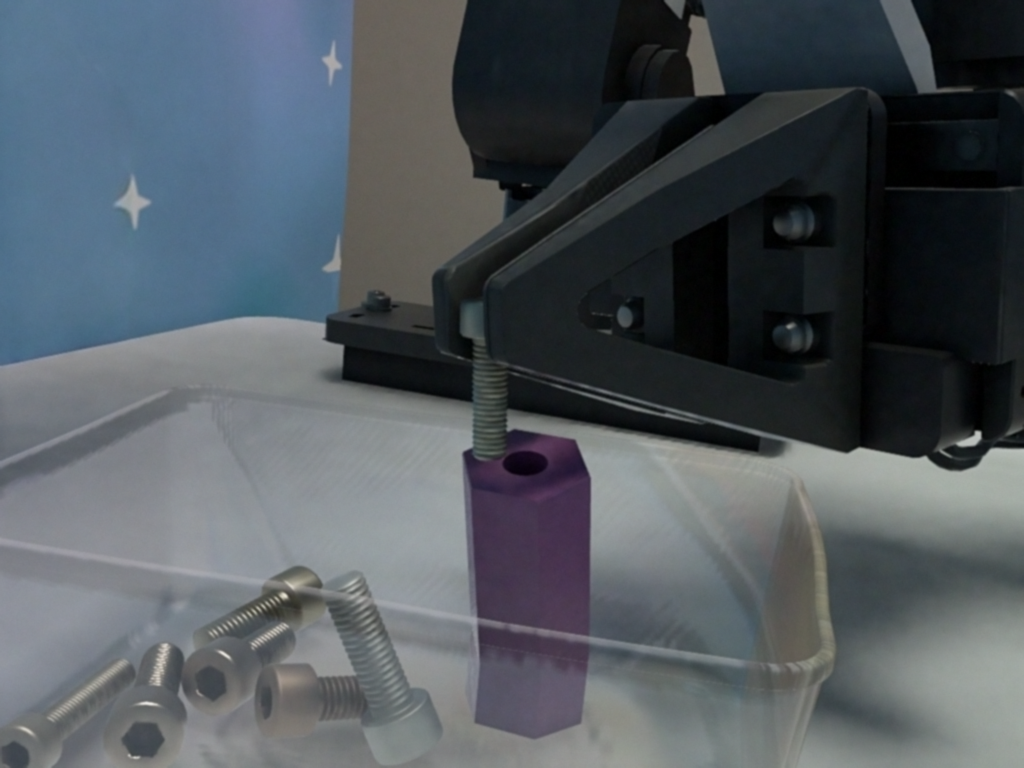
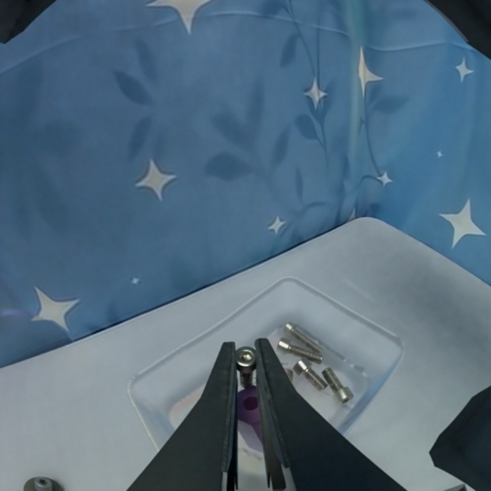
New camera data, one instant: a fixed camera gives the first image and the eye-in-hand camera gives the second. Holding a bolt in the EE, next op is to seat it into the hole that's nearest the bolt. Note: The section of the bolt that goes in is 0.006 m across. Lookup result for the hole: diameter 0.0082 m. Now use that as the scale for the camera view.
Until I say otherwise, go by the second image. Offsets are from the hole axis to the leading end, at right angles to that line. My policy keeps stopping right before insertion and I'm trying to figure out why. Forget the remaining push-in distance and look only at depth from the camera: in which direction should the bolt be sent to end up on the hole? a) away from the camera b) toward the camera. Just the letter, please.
b

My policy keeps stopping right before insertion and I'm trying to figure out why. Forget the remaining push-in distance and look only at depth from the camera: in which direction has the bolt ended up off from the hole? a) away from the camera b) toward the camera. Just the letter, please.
a

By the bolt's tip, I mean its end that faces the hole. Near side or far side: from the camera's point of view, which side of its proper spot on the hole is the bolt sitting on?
Far side

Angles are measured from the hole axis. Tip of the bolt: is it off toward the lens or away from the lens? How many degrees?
Away from the lens, 17°

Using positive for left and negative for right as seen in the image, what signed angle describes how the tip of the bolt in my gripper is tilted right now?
8°

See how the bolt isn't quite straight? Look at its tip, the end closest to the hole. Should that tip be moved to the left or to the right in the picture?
Right
